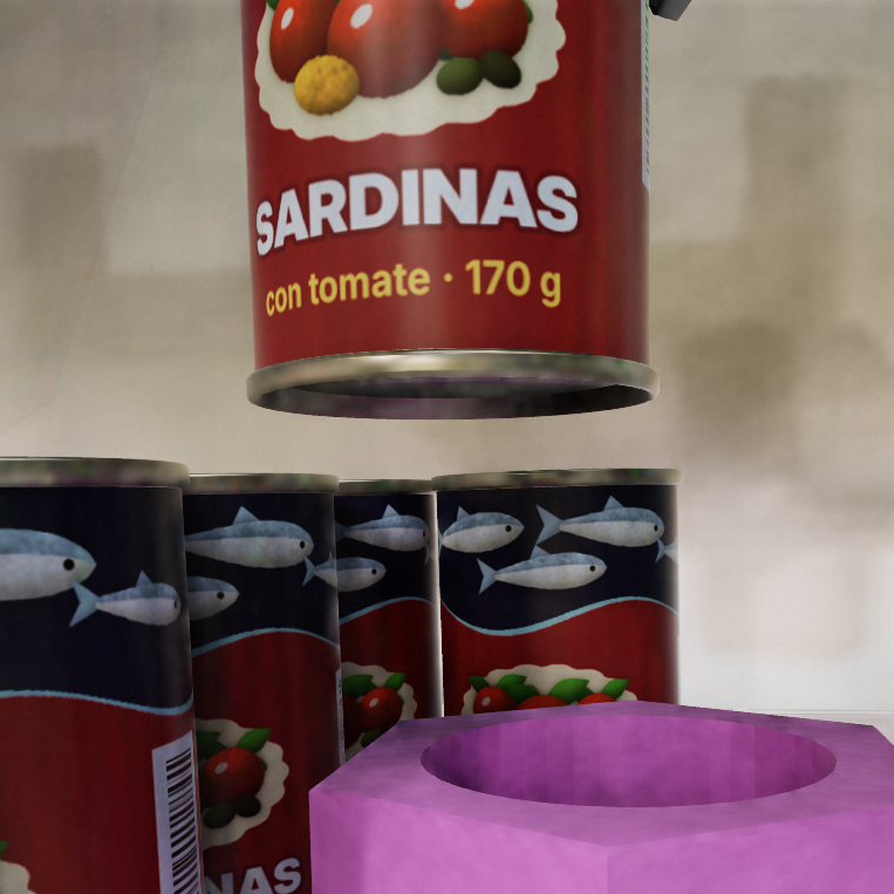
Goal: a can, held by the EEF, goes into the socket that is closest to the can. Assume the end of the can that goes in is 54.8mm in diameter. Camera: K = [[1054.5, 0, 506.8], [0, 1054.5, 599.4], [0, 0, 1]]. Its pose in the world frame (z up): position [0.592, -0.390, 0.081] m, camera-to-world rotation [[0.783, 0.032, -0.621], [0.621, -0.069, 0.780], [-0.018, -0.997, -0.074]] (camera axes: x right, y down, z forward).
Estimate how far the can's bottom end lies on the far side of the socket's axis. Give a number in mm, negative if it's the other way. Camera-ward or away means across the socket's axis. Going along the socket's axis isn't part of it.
-4.0
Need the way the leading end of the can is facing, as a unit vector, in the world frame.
[-0.01, 0.01, -1.00]
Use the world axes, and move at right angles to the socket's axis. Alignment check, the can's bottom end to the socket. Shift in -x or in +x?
+x
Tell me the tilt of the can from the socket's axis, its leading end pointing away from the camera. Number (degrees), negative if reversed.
1
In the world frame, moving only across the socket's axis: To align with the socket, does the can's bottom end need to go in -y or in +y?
+y
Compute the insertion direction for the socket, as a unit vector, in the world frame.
[0.00, 0.00, -1.00]
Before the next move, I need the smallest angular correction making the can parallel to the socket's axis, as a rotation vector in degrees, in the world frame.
[0, 0, 0]
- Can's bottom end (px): (454, 402)
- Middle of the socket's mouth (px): (623, 752)
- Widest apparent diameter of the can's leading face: 411 px
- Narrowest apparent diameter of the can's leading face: 43 px
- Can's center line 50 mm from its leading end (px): (447, 17)
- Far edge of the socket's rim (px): (610, 715)
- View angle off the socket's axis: 77 deg
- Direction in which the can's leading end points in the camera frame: [0.02, 1.00, 0.08]
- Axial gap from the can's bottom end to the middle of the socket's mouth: 49.1 mm
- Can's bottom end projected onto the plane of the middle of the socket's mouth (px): (462, 760)
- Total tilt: 1 deg
